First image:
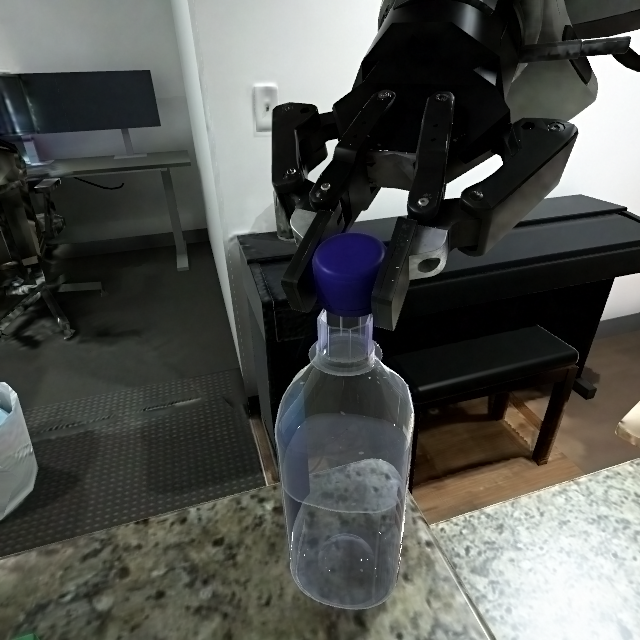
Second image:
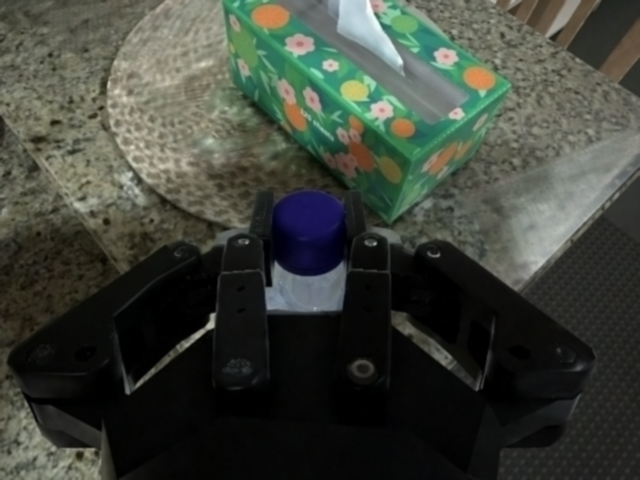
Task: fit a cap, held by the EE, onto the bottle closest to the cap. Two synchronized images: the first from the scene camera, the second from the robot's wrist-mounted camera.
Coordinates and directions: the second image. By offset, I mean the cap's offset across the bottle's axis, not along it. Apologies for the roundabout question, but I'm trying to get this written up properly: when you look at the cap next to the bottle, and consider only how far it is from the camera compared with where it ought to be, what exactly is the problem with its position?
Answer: It's too far from the camera
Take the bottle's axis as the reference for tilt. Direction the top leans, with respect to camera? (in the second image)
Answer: Away from the camera.
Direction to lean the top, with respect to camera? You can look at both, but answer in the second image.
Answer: Toward the camera.
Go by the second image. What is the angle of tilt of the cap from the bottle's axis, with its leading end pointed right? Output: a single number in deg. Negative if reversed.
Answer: 5
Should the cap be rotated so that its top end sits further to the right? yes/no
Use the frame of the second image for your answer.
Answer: yes
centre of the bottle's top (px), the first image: [345, 316]
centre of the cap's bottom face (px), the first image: [352, 292]
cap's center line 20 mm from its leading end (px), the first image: [350, 252]
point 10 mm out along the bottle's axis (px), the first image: [345, 294]
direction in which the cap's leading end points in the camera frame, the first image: [0.10, 0.68, 0.72]
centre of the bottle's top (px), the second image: [317, 266]
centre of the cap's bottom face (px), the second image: [309, 249]
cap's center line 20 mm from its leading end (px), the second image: [308, 211]
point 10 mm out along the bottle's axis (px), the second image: [318, 255]
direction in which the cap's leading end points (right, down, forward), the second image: [0.01, 0.71, 0.70]
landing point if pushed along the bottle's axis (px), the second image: [308, 262]
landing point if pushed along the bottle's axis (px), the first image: [352, 319]
